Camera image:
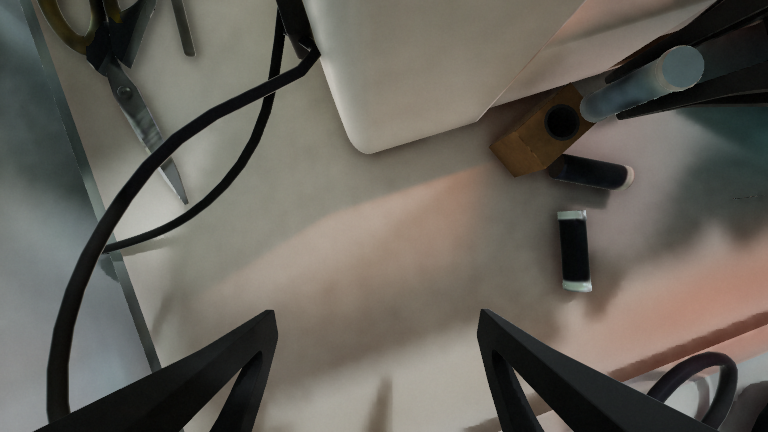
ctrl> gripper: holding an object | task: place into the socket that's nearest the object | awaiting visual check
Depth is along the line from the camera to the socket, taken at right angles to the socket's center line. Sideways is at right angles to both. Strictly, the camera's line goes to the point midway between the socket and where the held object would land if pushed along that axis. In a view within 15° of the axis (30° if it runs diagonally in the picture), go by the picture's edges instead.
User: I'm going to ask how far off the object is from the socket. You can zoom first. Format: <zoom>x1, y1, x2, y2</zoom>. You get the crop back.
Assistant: <zoom>508, 0, 768, 260</zoom>
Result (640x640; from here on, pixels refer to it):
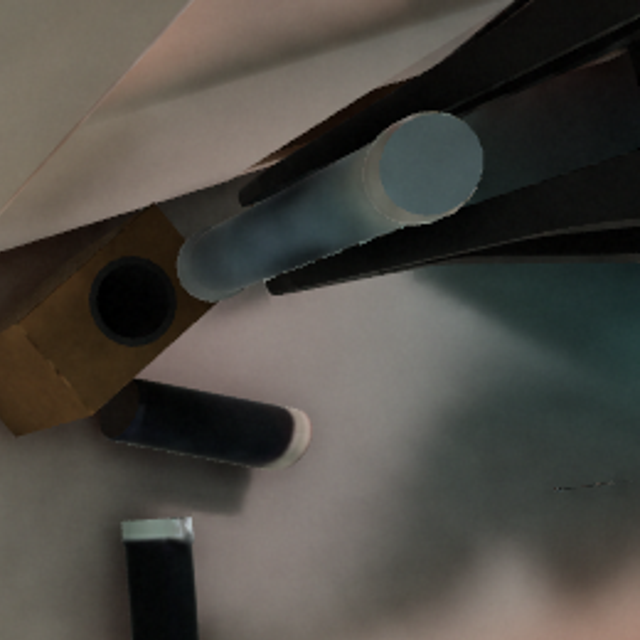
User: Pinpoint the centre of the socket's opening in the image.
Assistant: (133, 301)
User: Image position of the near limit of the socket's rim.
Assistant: (100, 317)
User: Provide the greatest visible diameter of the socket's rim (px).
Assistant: 75 px
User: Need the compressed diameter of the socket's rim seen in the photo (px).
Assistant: 71 px
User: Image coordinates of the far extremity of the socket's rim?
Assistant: (165, 285)
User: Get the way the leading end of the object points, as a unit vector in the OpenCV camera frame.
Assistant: [0.05, -0.07, 1.00]
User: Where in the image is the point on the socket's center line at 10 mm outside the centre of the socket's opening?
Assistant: (160, 287)
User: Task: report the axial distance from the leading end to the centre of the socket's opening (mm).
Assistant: 22.5 mm
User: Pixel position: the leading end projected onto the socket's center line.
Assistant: (199, 267)
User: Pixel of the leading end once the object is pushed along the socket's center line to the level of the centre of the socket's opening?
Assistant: (144, 298)
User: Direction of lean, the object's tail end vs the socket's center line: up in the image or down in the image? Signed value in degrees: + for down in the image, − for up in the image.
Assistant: 1
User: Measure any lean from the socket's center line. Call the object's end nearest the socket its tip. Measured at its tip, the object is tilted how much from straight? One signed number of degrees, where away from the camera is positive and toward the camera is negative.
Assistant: +8°
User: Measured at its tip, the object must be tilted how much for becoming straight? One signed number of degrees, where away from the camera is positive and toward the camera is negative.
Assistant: -8°
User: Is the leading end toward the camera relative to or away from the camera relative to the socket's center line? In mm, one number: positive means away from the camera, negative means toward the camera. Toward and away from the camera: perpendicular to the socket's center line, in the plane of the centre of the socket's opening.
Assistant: 3.1
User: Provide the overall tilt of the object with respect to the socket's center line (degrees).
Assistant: 8 degrees
